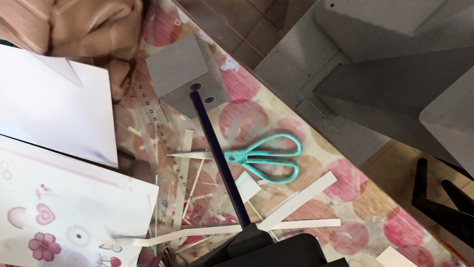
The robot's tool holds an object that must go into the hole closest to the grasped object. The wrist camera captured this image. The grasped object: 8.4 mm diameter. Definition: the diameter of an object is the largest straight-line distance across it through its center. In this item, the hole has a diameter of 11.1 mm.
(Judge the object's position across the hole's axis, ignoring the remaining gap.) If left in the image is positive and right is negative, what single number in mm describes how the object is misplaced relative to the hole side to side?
+3 mm

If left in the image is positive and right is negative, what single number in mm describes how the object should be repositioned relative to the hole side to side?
-3 mm

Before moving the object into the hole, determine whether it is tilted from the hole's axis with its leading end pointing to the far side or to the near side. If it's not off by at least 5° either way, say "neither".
near side

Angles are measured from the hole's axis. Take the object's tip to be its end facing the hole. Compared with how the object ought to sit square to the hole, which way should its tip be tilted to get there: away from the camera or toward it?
Away from the camera

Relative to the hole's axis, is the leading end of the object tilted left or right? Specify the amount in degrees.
1° left

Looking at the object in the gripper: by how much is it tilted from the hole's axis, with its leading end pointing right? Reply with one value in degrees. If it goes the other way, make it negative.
-1

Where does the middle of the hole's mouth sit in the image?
[195, 87]

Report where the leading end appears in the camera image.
[193, 93]

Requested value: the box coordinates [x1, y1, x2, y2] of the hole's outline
[189, 83, 201, 91]

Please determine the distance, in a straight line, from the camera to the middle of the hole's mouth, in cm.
21.4 cm

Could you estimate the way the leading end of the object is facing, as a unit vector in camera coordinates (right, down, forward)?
[-0.38, -0.90, 0.18]

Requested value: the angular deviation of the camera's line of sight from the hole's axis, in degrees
57

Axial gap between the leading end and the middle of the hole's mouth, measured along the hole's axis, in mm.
6 mm

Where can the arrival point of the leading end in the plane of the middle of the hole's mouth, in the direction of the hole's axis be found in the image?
[191, 87]
